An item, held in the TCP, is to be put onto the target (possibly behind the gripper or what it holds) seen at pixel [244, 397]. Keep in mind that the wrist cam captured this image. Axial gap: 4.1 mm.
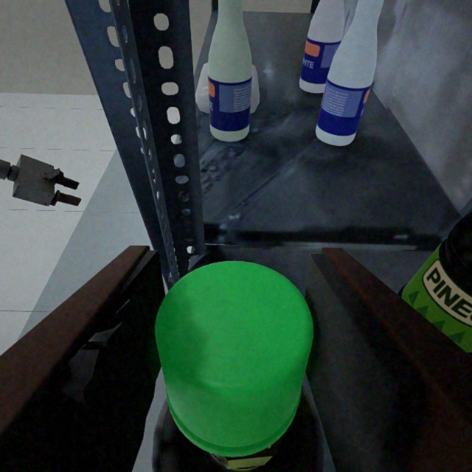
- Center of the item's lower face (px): (233, 379)
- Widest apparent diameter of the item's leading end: 134 px
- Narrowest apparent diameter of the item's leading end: 132 px
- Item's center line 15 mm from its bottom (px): (234, 342)
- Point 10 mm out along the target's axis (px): (246, 384)
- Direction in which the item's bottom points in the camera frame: [-0.01, 0.79, 0.62]
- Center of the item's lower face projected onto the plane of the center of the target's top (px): (233, 384)
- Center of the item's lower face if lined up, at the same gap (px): (245, 392)
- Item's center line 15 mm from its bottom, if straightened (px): (234, 355)

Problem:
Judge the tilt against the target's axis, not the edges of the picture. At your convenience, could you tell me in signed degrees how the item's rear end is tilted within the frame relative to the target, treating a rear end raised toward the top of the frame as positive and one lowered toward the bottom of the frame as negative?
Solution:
+10°

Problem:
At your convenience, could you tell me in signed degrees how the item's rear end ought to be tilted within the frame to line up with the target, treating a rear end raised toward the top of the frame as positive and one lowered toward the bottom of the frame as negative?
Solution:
-10°

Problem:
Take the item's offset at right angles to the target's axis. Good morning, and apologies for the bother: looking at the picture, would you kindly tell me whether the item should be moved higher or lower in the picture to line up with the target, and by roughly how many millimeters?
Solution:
Lower, by 2.7 mm

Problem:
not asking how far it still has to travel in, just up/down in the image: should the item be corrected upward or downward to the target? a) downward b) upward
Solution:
a
